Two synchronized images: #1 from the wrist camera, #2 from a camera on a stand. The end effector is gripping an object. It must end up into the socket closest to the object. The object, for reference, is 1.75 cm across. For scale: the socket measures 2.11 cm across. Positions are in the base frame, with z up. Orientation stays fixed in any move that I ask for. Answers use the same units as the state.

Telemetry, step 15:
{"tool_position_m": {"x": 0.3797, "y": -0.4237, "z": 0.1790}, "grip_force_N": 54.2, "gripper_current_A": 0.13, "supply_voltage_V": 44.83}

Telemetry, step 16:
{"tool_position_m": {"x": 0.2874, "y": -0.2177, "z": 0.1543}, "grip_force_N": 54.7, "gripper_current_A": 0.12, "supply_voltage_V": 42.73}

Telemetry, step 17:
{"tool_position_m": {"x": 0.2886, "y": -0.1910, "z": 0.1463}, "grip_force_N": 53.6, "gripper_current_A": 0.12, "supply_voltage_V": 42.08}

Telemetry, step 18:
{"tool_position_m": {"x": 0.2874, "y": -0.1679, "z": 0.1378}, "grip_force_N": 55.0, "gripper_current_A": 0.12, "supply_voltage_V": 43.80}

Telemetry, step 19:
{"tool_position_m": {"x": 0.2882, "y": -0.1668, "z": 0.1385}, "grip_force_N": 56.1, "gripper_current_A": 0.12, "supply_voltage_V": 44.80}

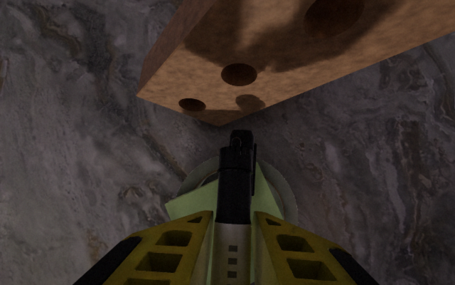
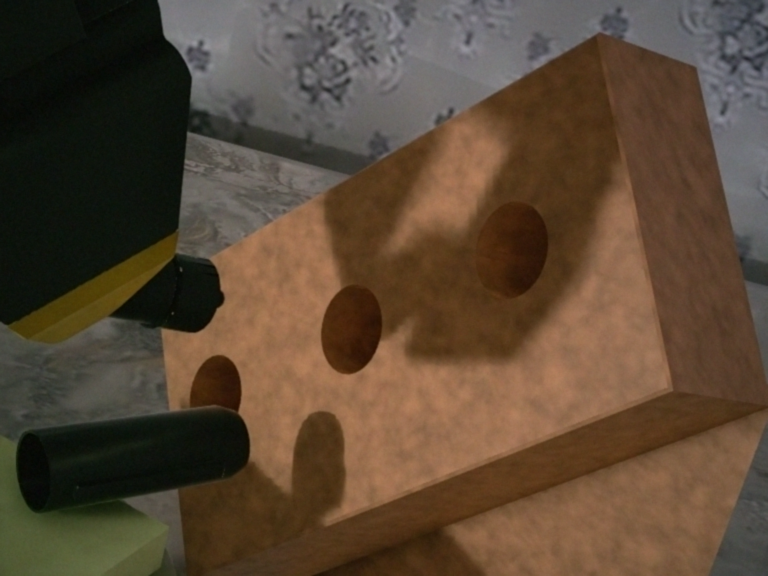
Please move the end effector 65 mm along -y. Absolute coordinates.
{"x": 0.2882, "y": -0.2318, "z": 0.1385}
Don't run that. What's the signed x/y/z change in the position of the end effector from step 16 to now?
{"x": 0.0008, "y": 0.0509, "z": -0.0158}
